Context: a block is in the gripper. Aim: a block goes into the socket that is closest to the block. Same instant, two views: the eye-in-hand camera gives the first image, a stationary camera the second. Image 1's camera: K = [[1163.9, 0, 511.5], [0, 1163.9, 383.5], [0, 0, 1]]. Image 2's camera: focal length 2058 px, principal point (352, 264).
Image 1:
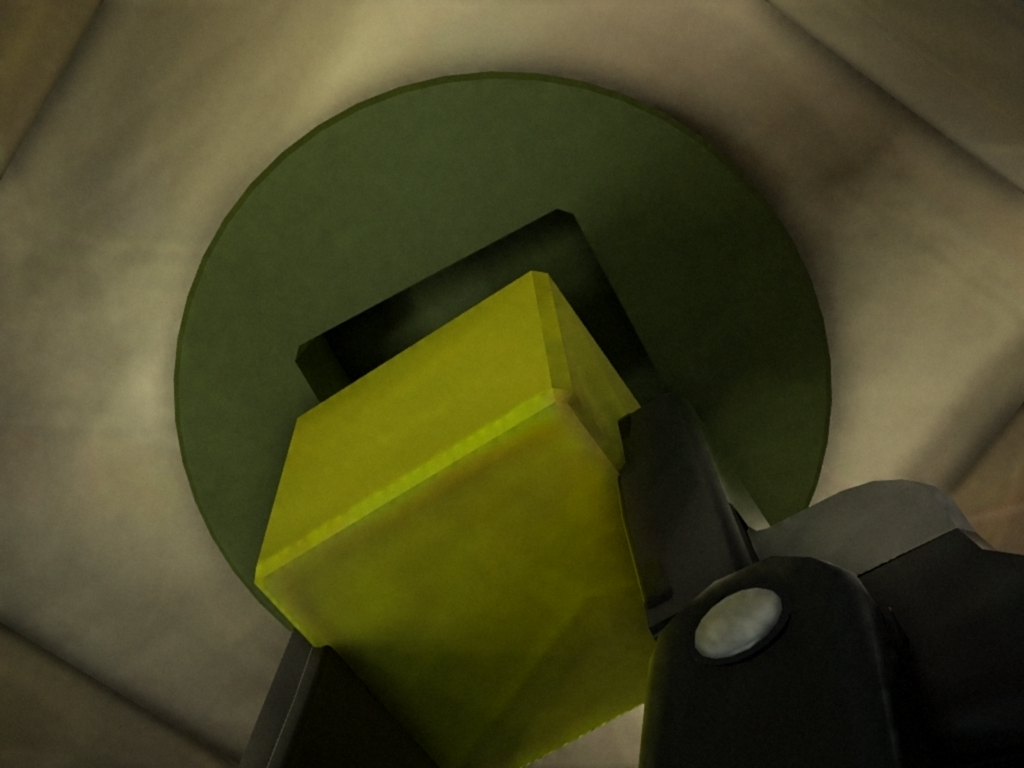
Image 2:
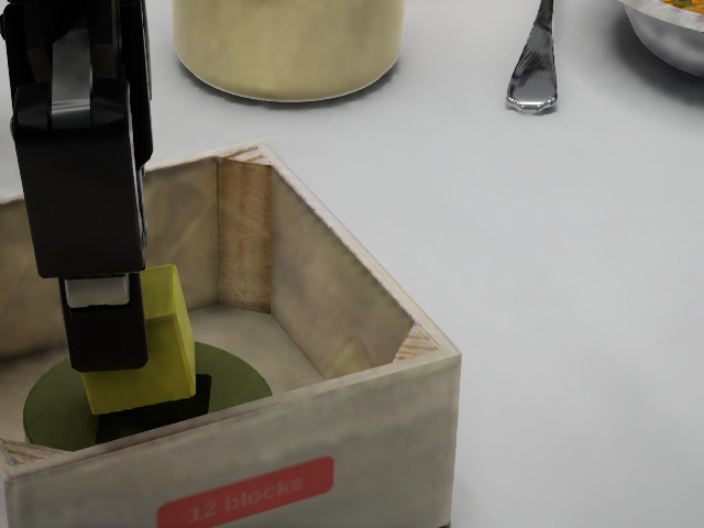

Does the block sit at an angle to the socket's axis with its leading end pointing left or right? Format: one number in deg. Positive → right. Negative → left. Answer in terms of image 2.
11

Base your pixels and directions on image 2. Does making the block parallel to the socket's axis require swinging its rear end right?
Yes

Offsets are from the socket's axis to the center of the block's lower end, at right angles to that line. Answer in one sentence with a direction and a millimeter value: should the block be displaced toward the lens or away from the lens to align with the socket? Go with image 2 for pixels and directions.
It should be displaced 1.2 mm toward the lens.

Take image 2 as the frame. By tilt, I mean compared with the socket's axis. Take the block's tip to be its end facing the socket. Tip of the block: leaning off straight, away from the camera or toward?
Toward

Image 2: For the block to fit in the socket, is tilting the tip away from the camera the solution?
Yes

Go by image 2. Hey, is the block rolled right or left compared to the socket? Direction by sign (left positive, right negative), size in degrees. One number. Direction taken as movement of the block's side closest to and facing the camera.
-5
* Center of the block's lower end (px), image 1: (496, 452)
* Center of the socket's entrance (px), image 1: (501, 412)
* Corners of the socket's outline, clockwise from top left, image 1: (288, 351), (569, 201), (709, 472), (440, 606)
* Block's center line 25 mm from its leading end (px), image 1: (506, 595)
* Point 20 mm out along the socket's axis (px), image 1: (498, 469)
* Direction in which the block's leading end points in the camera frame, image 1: [-0.04, -0.43, 0.90]
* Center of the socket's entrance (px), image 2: (149, 407)
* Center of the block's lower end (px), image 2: (144, 378)
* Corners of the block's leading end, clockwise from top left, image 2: (95, 360), (194, 341), (196, 398), (92, 417)
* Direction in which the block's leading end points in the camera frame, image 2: [0.17, 0.85, 0.50]
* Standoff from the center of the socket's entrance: 9.6 mm
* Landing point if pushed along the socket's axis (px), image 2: (145, 405)
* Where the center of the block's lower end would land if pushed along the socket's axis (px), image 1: (498, 426)
